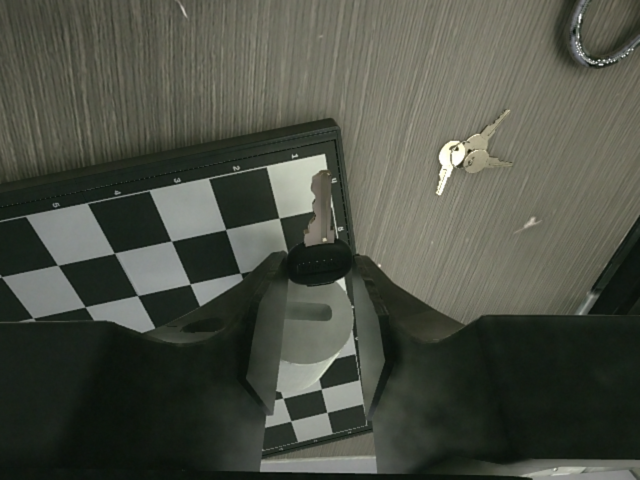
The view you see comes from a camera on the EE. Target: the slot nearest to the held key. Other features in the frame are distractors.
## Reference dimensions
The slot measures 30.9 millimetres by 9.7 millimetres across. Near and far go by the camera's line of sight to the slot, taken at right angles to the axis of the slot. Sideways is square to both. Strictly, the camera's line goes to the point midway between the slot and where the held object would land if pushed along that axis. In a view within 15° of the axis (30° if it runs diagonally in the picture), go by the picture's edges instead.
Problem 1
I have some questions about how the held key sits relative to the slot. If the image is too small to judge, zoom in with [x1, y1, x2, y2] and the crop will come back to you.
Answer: [190, 150, 430, 390]
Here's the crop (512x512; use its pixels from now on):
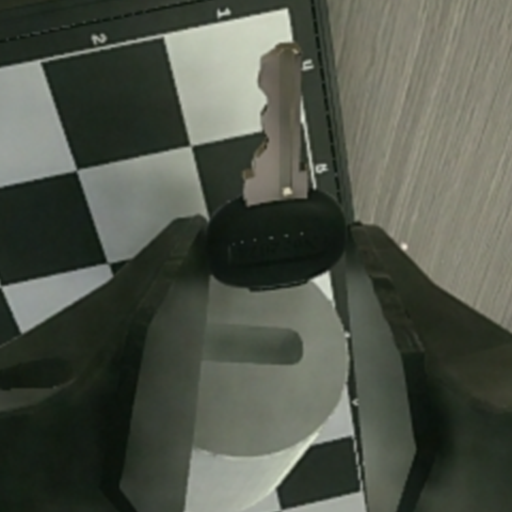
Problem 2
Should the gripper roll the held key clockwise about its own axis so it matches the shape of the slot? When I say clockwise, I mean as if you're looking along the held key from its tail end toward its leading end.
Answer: Yes
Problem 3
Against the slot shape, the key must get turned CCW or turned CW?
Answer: CW
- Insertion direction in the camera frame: [-0.23, 0.58, 0.78]
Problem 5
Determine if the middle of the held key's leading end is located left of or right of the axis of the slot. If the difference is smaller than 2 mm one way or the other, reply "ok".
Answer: ok
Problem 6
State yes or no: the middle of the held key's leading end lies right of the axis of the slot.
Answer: Yes
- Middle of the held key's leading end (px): x=275, y=278
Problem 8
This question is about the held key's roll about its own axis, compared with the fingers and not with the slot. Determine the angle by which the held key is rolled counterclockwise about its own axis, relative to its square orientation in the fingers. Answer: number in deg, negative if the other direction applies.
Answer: 9
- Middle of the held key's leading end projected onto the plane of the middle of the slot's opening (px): x=246, y=343
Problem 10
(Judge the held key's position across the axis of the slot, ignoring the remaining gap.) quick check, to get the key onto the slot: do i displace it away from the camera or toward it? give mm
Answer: toward the camera, 0.9 mm
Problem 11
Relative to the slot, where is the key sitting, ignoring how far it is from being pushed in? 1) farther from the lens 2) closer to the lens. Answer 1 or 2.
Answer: 1
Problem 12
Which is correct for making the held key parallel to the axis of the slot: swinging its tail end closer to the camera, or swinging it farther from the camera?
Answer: Farther
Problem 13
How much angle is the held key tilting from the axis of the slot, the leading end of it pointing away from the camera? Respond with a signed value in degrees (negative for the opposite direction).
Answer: 5
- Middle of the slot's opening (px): x=239, y=343
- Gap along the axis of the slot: 30.4 mm
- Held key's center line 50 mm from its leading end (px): x=275, y=114
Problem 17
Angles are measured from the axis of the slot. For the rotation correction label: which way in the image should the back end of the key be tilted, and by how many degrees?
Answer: Right, 12°
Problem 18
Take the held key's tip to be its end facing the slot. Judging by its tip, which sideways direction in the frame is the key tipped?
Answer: Right
